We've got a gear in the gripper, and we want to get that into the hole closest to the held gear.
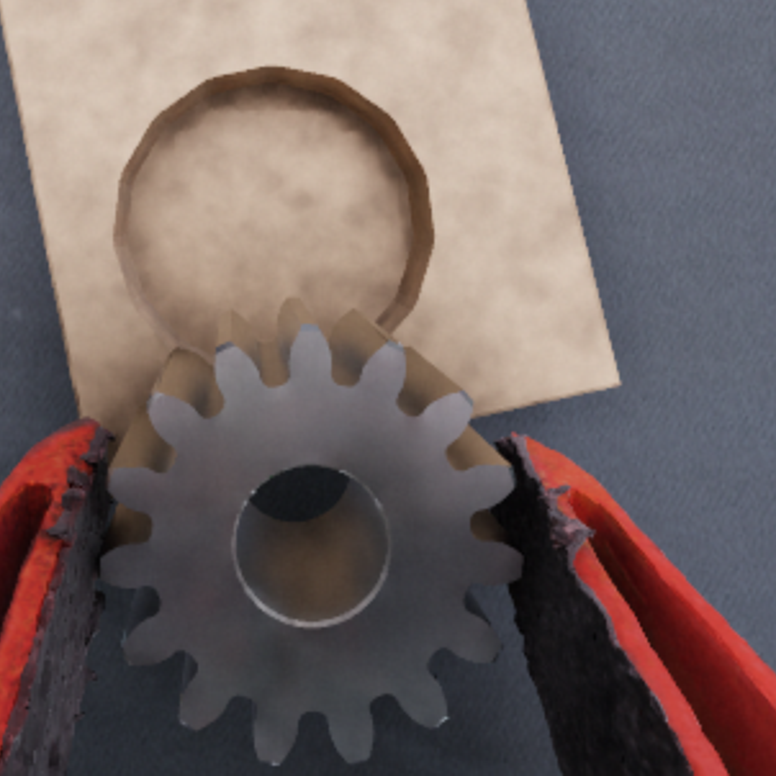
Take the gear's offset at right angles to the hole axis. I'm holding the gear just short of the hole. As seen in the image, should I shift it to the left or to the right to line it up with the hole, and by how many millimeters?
To the left, 2.4 mm
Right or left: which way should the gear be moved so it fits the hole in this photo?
left
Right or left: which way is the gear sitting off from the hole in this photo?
right
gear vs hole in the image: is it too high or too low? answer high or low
low
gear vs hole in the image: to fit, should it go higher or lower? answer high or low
high
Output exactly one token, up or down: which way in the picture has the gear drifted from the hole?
down
